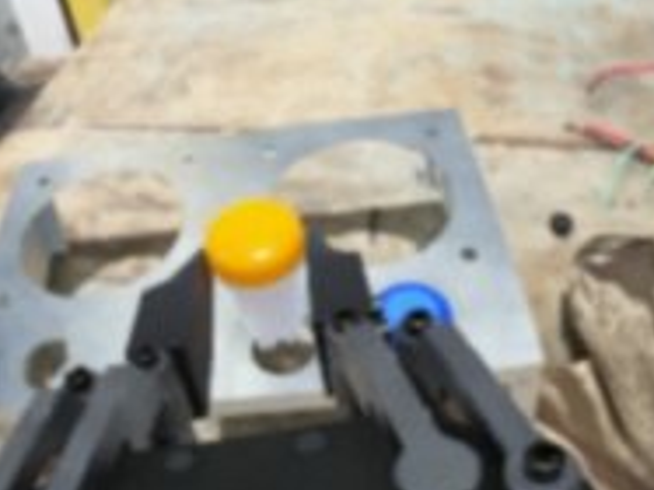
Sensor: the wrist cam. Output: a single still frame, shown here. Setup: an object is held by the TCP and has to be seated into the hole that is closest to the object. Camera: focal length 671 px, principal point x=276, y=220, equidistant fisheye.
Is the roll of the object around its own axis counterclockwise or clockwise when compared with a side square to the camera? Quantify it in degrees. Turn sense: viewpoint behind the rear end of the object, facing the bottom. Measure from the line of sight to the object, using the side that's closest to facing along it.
1.4 deg counterclockwise
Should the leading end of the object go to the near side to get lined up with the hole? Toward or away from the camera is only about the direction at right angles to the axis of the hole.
yes
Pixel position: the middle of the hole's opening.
x=283, y=347
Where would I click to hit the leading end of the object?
x=278, y=333
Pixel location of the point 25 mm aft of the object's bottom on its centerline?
x=266, y=285
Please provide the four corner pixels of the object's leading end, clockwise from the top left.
x=254, y=326, x=294, y=314, x=303, y=341, x=261, y=353
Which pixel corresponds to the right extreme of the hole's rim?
x=316, y=339
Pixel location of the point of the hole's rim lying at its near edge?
x=289, y=374
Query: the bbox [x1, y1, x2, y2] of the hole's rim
[250, 320, 317, 375]
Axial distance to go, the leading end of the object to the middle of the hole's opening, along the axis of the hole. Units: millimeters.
2.9 mm
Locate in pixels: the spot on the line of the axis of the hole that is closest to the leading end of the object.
x=282, y=341
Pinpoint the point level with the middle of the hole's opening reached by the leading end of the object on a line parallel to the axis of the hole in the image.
x=279, y=338
